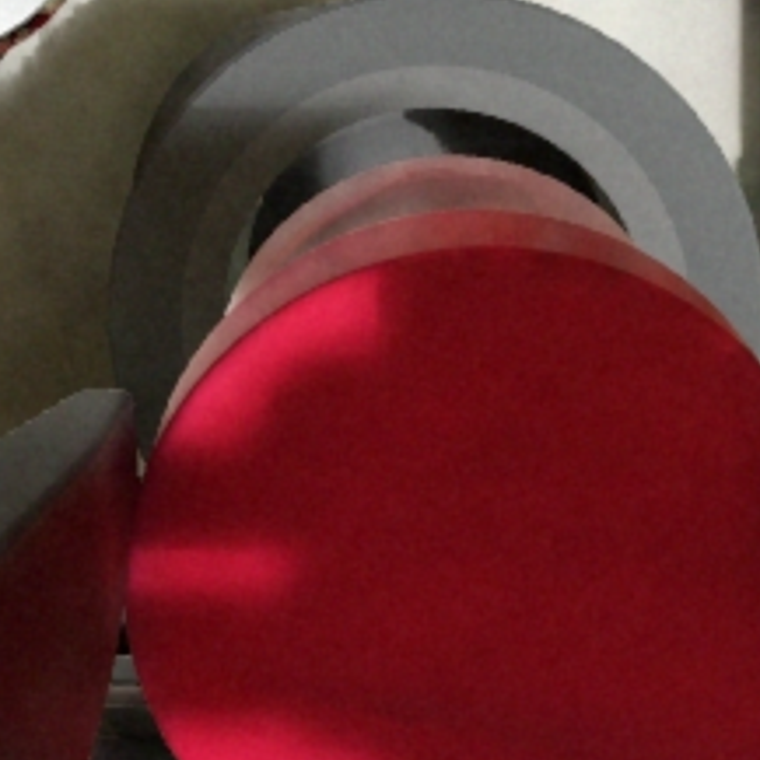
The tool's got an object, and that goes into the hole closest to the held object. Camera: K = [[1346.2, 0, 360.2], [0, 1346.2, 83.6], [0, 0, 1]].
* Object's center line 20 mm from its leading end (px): (460, 459)

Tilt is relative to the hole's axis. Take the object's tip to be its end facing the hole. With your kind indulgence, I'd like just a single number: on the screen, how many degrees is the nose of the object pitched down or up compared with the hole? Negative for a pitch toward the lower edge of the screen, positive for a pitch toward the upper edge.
+6°

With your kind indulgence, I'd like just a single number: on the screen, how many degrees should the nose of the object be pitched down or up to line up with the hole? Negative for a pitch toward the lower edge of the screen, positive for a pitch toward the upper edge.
-6°
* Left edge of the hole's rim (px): (223, 317)

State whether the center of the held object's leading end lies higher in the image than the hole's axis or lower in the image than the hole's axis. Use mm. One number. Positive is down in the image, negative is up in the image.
0
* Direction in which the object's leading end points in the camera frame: [0.00, -0.17, 0.99]
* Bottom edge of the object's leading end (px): (444, 587)

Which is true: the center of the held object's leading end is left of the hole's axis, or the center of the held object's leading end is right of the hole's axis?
Right

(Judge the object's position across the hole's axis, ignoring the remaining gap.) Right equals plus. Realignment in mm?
-1 mm

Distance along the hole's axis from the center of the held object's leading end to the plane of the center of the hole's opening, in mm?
Hard to tell from nearly end-on: roughly 18 to 36 mm. A look from the side would settle it.
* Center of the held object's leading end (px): (446, 376)

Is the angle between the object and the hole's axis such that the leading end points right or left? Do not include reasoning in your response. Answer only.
Left

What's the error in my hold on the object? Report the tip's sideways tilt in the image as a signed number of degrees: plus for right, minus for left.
-2°
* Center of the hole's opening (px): (434, 318)
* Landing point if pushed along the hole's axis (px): (439, 319)
